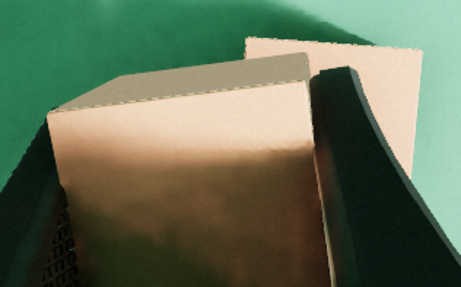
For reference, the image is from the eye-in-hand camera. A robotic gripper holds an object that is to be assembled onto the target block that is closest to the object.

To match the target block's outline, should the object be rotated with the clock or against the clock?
with
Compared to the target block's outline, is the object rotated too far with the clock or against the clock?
against
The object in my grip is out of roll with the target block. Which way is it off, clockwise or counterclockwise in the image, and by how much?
Counterclockwise, by 12°.
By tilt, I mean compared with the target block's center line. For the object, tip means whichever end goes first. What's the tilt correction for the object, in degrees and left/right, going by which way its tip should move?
4° left
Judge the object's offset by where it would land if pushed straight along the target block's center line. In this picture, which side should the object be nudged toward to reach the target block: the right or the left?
It should be nudged toward the right.
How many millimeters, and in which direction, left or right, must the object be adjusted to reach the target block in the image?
17 mm, right
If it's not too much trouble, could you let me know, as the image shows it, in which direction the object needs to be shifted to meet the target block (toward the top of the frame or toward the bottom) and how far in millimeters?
Toward the top of the frame, 3 mm
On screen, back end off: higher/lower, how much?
Lower, 6°
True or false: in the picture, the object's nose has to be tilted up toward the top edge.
False
